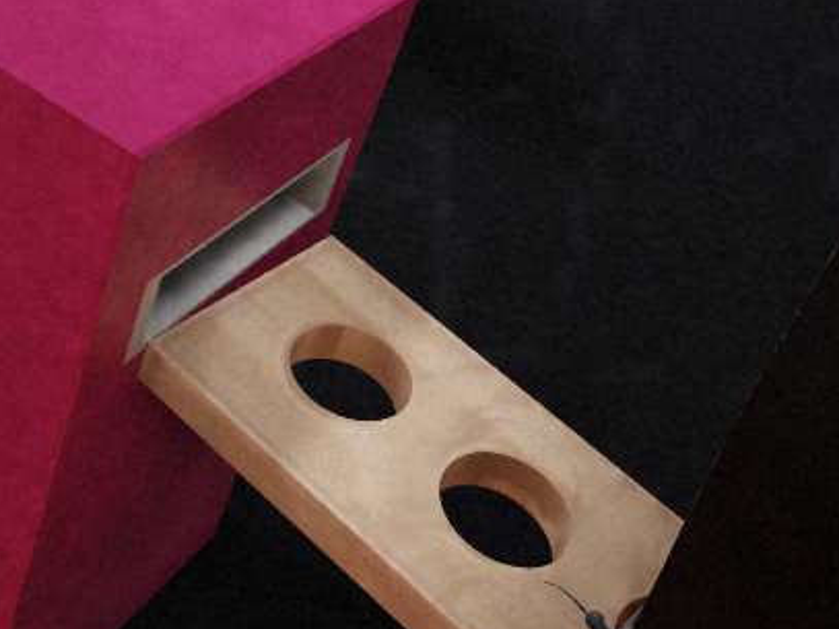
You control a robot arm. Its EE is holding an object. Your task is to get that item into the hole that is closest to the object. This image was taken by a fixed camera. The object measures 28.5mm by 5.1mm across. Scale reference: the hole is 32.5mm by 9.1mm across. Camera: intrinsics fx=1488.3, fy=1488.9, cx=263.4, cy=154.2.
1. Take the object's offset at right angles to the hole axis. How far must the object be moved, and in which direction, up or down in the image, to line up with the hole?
5 mm up
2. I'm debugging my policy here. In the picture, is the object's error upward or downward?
Downward
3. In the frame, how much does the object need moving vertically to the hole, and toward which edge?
5 mm, toward the top edge
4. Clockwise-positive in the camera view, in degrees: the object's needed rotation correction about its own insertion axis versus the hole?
2°
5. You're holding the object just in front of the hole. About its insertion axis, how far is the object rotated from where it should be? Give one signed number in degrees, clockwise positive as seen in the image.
-2°
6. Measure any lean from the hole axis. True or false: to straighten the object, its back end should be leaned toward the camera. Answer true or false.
false
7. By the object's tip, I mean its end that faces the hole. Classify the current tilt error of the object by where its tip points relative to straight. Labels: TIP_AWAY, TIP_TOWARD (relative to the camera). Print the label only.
TIP_AWAY
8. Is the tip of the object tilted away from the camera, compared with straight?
Yes
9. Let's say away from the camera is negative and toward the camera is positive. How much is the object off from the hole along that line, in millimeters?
-3 mm
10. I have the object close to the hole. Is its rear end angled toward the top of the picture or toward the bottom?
Bottom
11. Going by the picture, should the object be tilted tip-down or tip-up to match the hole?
tip-down
